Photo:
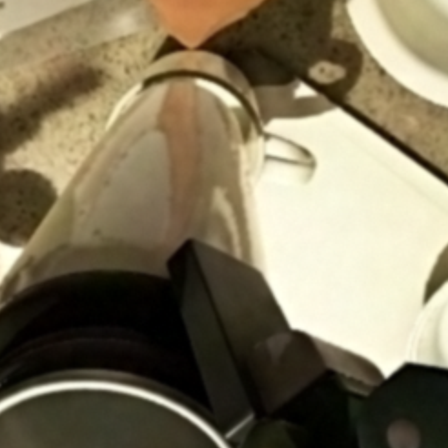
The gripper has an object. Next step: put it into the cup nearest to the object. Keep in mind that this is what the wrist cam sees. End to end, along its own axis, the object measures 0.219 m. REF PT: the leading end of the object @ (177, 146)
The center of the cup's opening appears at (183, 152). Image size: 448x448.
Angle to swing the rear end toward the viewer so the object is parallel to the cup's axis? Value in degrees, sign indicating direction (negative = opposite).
0.9

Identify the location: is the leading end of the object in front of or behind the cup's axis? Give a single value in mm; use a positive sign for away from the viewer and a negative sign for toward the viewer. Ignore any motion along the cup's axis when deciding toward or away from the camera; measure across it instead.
-8

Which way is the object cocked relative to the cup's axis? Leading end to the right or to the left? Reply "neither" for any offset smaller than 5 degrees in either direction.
neither

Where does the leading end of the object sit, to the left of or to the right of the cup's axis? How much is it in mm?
left, 4 mm

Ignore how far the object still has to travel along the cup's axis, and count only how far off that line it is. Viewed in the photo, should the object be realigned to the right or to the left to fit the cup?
Right
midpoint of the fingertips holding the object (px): (101, 349)
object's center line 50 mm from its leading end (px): (170, 178)
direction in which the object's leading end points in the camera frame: [0.05, -0.36, 0.93]
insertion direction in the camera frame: [0.07, -0.34, 0.94]

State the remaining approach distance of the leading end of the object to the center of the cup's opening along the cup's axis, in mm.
Unclear from this far: about 0 to 27 mm. A closer look would help.
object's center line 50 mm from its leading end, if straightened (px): (169, 176)
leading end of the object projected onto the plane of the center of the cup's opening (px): (180, 136)
